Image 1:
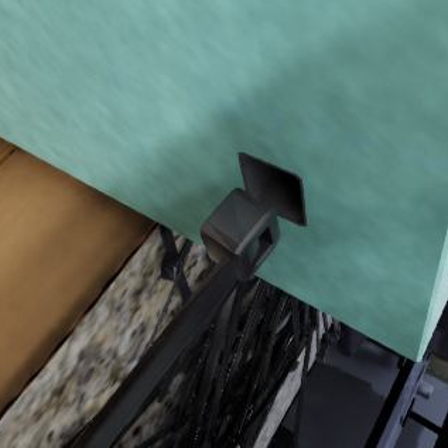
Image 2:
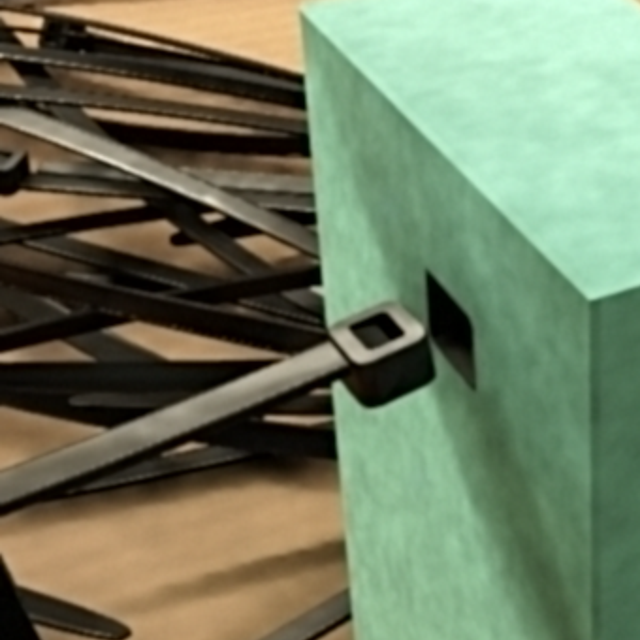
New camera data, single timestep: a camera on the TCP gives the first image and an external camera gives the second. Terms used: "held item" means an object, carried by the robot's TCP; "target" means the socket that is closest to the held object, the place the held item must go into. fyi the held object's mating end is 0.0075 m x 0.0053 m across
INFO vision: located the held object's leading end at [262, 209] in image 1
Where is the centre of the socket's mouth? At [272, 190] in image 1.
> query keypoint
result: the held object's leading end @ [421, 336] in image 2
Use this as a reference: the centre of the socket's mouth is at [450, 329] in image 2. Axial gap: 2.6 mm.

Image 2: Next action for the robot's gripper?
Swing the object's back end 4 deg up in the image, pivoting on its leading end. Then guide it straight in.
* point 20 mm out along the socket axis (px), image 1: [166, 347]
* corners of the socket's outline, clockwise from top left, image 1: [239, 152], [299, 178], [304, 226], [250, 200]
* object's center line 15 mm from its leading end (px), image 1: [175, 322]
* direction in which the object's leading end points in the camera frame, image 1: [0.63, -0.67, 0.40]
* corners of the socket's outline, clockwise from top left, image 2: [426, 270], [471, 320], [474, 389], [430, 337]
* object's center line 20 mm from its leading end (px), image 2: [185, 427]
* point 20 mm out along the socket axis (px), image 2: [214, 400]
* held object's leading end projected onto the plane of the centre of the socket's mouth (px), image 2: [450, 327]
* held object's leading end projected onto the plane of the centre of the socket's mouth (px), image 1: [274, 191]

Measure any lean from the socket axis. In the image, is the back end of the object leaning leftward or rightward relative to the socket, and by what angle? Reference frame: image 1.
Leftward, 3°

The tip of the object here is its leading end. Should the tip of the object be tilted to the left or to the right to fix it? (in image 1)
The tip should be tilted to the left.
